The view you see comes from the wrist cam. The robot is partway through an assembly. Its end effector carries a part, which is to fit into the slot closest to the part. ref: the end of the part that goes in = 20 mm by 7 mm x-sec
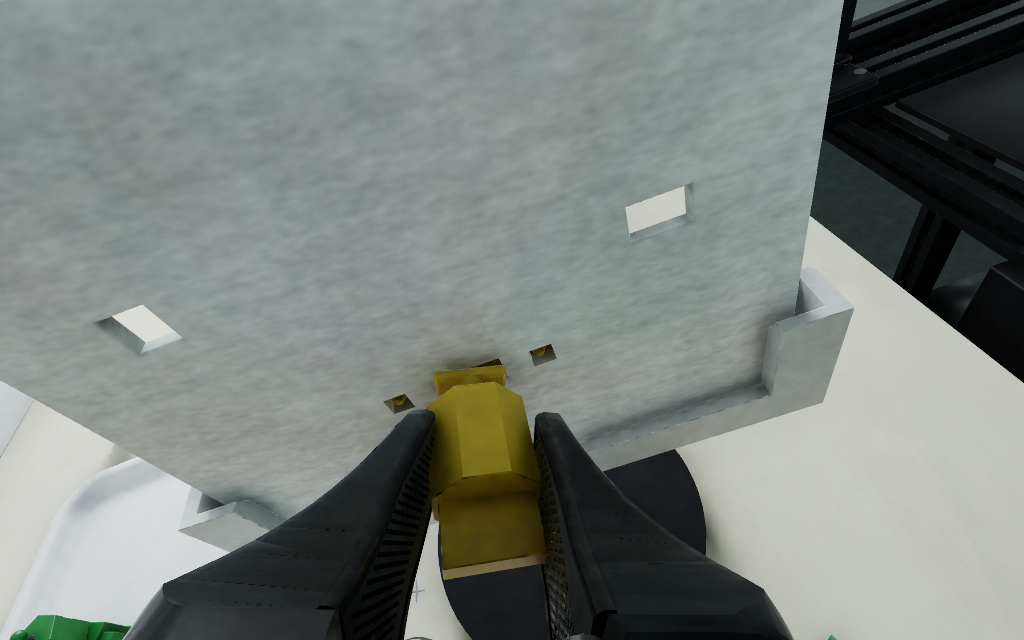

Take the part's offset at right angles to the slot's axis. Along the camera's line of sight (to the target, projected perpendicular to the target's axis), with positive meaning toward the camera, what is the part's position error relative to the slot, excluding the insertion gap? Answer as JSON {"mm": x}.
{"mm": 6.2}
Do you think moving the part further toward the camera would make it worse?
Yes
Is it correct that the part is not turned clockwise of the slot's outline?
No
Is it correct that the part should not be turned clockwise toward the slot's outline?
Yes
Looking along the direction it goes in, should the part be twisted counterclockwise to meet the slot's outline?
Yes.
